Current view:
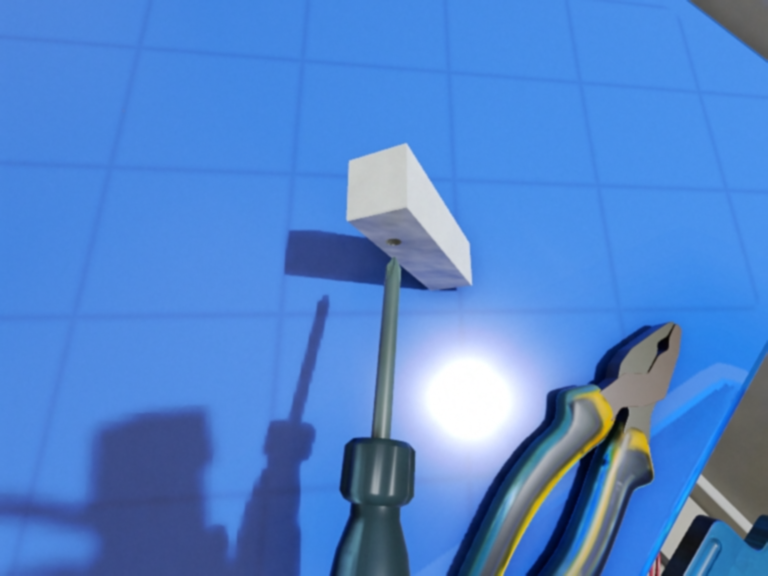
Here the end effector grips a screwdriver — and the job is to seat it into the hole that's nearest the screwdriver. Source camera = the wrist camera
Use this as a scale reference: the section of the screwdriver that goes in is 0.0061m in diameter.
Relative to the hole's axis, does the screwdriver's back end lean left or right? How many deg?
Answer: Left, 4 degrees

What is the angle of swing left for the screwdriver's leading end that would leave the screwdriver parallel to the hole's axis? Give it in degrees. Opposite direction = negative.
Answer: +4

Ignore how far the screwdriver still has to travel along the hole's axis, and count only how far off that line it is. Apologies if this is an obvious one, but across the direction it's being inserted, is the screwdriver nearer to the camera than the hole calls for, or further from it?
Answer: nearer

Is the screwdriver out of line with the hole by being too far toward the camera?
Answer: Yes

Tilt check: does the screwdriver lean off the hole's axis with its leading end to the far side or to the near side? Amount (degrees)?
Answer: Far side, 11 degrees
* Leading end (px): (394, 257)
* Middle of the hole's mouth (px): (393, 242)
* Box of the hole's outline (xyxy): [385, 238, 401, 245]
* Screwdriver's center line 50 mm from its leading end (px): (385, 381)
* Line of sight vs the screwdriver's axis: 56 degrees
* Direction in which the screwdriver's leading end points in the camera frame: [0.07, -0.87, 0.48]
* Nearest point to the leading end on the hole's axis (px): (393, 263)
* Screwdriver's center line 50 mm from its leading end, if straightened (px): (394, 386)
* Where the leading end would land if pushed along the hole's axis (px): (394, 235)
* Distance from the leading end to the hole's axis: 6 mm
